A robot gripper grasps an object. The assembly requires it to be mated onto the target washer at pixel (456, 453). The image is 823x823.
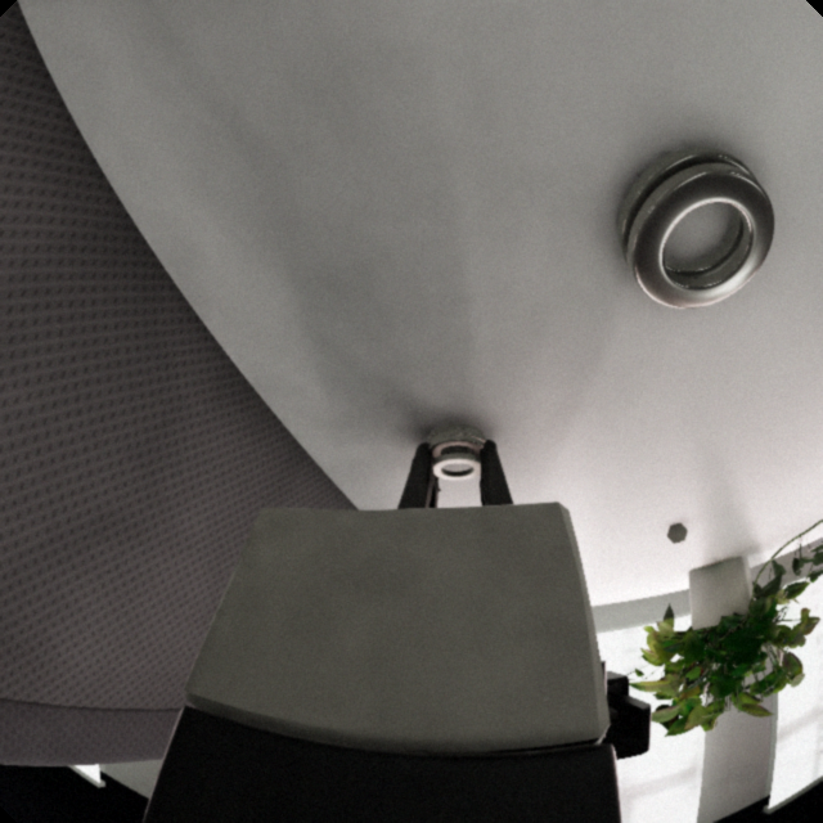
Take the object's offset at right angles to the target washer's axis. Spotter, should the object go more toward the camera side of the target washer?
Yes
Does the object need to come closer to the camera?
Yes.
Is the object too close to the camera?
No.
